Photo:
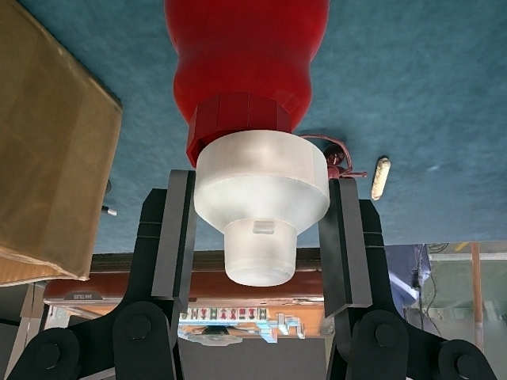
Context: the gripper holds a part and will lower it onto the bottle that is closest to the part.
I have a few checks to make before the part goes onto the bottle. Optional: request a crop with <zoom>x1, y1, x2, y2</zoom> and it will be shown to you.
<zoom>140, 50, 410, 320</zoom>
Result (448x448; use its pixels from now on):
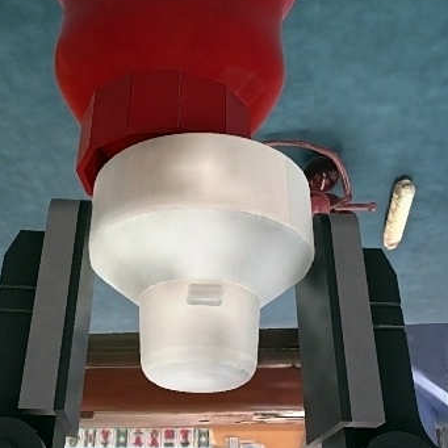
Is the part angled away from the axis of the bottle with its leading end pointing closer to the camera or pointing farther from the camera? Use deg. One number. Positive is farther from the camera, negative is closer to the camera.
1
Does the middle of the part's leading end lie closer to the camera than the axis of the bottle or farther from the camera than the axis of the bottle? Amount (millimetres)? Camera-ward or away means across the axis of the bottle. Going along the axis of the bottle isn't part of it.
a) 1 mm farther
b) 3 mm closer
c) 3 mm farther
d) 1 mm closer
b
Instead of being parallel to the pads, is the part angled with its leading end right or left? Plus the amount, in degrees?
0°
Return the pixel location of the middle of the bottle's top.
[165, 179]
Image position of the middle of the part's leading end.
[201, 196]
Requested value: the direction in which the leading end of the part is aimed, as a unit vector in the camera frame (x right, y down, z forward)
[0.02, -0.88, 0.47]
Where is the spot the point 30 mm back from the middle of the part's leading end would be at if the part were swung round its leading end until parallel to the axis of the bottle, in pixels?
[198, 346]
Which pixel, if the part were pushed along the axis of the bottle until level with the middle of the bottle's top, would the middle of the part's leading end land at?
[201, 174]
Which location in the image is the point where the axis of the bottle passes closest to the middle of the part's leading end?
[163, 202]
